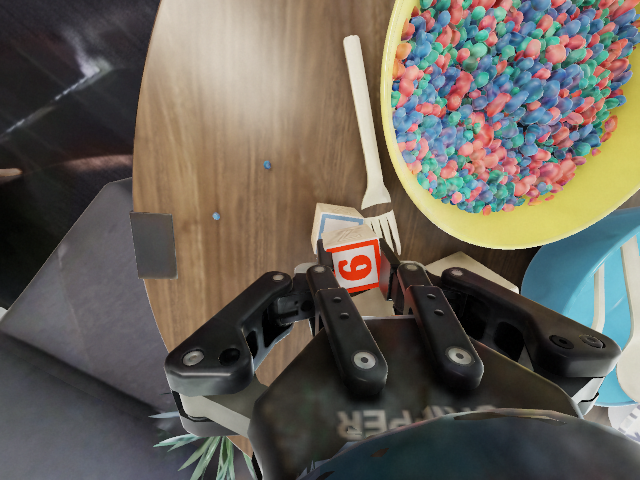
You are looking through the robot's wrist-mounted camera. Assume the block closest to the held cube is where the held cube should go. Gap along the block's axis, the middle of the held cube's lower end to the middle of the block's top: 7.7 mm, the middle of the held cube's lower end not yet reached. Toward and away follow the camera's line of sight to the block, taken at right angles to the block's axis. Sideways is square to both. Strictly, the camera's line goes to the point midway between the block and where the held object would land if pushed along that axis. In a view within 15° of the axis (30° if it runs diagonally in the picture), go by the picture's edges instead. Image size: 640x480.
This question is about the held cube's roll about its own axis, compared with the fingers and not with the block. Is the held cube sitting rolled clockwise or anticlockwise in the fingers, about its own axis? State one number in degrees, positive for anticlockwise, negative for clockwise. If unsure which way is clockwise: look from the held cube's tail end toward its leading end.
+11
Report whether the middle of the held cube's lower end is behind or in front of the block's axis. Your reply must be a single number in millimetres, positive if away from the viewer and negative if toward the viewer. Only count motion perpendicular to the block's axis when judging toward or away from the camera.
+7.5
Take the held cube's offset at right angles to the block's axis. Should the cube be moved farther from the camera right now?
No
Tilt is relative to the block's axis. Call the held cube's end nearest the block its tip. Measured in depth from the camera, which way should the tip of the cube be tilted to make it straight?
Toward the camera
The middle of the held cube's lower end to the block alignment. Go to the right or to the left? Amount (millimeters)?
0.3 mm left
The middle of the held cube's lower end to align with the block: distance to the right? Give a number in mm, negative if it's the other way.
-0.3
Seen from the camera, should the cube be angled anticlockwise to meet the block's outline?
No
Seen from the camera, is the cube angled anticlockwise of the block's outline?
Yes
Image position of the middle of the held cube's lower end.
[347, 249]
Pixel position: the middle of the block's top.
[339, 236]
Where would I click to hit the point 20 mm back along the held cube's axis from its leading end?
[352, 261]
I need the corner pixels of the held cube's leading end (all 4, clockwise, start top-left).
[320, 232], [366, 223], [373, 266], [328, 275]
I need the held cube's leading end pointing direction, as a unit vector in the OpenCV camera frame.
[-0.06, -0.30, 0.95]
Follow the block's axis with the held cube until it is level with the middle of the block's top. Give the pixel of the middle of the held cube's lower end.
[344, 245]
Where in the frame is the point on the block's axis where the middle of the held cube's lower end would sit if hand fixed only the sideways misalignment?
[341, 240]
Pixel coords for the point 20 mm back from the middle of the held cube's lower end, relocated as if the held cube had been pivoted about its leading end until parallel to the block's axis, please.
[354, 262]
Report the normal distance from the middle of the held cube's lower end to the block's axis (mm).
7.5
